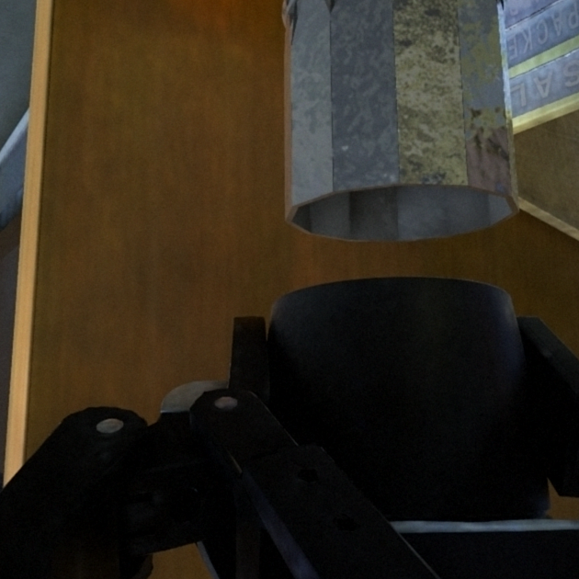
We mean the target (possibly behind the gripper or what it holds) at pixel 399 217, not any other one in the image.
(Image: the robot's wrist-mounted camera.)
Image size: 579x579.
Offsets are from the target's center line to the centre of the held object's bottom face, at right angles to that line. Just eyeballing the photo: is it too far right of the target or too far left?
It's too far left.
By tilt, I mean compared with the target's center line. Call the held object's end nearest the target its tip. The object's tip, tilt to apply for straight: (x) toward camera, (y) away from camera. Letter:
x
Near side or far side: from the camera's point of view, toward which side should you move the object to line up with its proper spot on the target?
Near side
